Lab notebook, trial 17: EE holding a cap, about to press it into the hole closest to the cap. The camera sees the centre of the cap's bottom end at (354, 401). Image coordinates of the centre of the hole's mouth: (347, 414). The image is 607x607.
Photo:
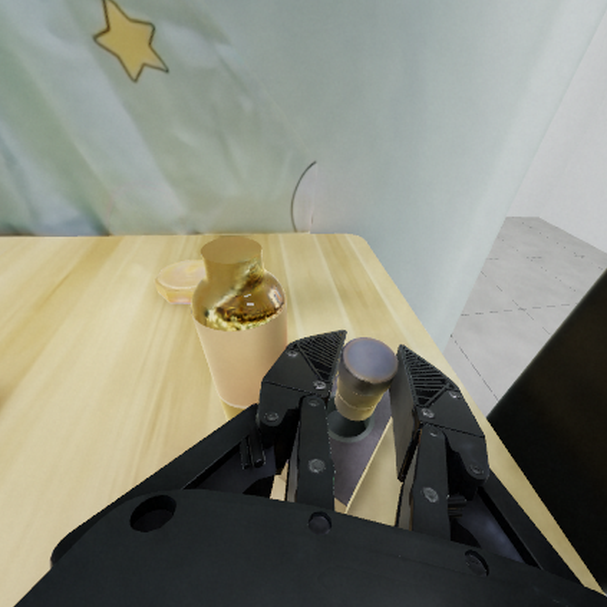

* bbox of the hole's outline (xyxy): [323, 393, 370, 437]
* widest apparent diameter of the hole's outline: 47 px
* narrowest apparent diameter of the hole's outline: 43 px
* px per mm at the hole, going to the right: 1.4
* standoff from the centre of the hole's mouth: 16.7 mm
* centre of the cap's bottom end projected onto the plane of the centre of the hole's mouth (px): (351, 415)
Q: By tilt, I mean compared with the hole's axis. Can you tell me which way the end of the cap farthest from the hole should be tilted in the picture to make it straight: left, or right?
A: Left
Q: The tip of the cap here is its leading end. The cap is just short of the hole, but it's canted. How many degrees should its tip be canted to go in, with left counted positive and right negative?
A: -4°
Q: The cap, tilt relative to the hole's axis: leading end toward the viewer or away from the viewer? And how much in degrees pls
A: 1° toward
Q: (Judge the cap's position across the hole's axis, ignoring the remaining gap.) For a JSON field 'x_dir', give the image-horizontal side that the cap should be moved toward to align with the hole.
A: left
